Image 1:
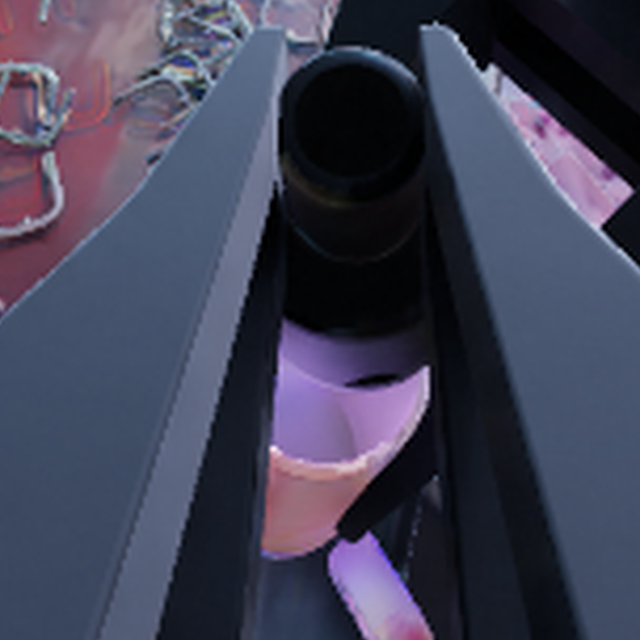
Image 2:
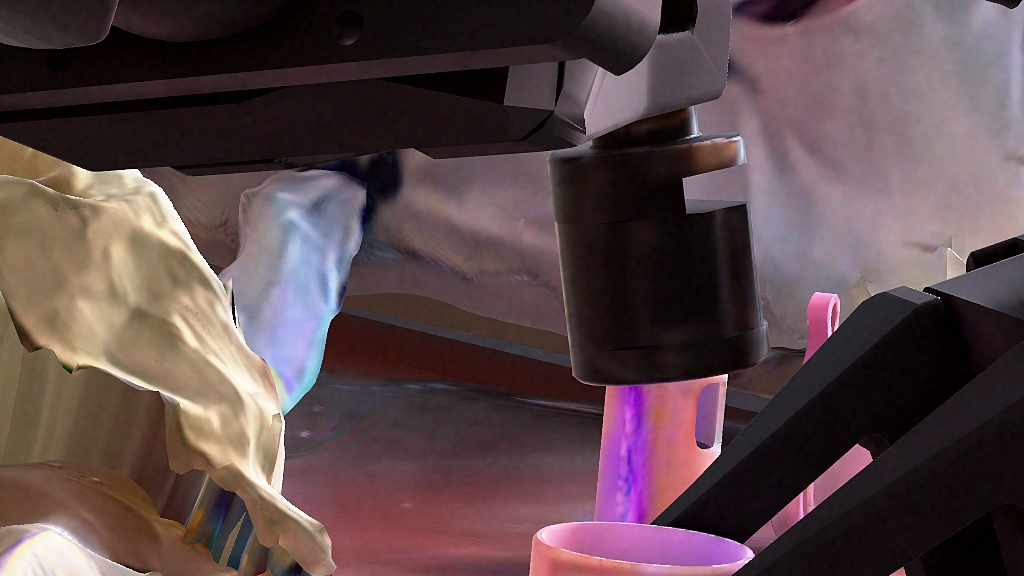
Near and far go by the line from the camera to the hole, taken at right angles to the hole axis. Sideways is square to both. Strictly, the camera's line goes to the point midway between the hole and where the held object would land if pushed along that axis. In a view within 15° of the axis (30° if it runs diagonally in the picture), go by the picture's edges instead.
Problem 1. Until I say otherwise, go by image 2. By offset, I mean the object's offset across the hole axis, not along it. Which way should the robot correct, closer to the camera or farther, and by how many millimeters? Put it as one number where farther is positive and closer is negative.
-1.4 mm
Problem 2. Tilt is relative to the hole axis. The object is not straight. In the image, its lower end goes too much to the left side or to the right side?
right
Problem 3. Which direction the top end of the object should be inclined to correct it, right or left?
It should be inclined to the right.
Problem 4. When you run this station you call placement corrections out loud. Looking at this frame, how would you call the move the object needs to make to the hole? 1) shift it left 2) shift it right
1
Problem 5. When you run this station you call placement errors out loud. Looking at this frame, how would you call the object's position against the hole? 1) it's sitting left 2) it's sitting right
2
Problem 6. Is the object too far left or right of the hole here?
right
